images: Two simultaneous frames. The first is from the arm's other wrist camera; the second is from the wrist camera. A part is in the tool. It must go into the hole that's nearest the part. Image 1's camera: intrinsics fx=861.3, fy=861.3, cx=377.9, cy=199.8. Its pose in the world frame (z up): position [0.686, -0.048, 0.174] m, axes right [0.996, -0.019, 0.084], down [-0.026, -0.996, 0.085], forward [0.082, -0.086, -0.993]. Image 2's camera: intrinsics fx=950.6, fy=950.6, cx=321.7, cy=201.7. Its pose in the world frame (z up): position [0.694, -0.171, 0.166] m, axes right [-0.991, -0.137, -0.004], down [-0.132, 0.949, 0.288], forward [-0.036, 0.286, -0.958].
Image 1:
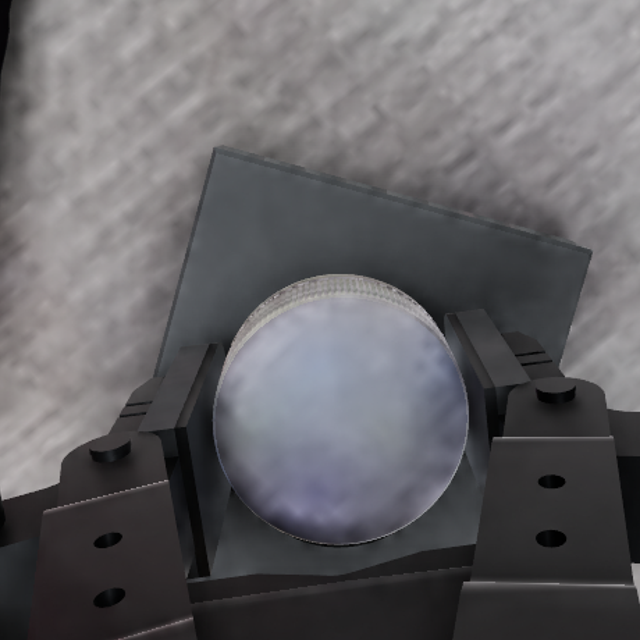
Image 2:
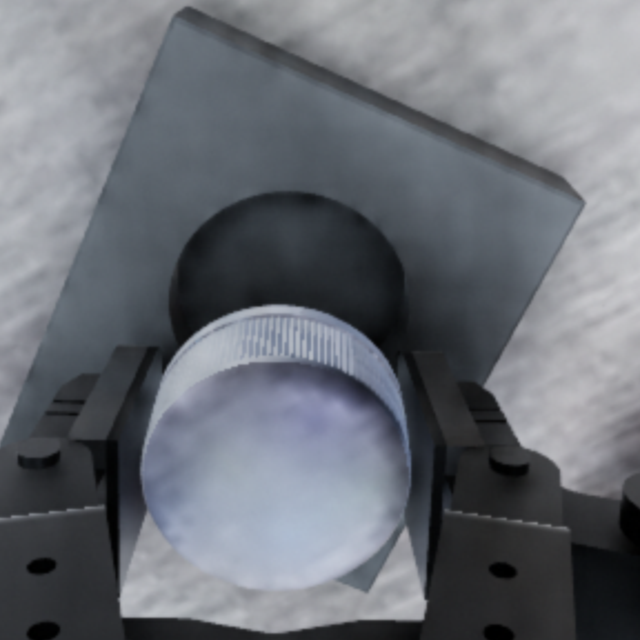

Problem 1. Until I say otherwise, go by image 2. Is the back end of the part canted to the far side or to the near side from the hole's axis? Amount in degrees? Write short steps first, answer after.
Leading end at (280, 418)
10 mm back along its center line: (277, 452)
If it were straight, that would be at (277, 451)
The difference has a component of 0.7 px to the far side
At about 5.81 px/mm, that's 0.7 / 5.81 = 0.1 mm
Its back end leans asin(0.1 / 10) = 1° that way, so its leading end points to the near side
Answer: 1° to the far side
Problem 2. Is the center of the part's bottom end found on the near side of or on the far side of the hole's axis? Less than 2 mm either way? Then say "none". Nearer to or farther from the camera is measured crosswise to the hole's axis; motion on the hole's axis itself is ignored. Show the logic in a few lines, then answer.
Image 2: leading end at (280, 418), hole at (289, 307)
Image 1: leading end at (339, 388), hole at (342, 442)
Let g be the gap along the axis, d the offset away from image 2's camera, and s the offset to the right in image 2
s ≈ 0.2 mm
In image 2 it looks 17.9 mm out along the axis: 0.39 g + 0.92 d = 17.9
In image 1 it looks -8.9 mm out along the axis: 0.35 g - 0.93 d - 0.05 s = -8.9
Solving: g = 12.4 mm, d = 14.2 mm
Answer: Far side
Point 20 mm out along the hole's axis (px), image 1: (348, 486)
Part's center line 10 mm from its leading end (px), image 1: (341, 406)
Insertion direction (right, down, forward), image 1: [-0.08, -0.08, 0.99]
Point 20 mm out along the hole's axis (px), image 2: (284, 359)
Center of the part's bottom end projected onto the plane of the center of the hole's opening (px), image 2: (283, 382)
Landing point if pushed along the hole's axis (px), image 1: (336, 368)
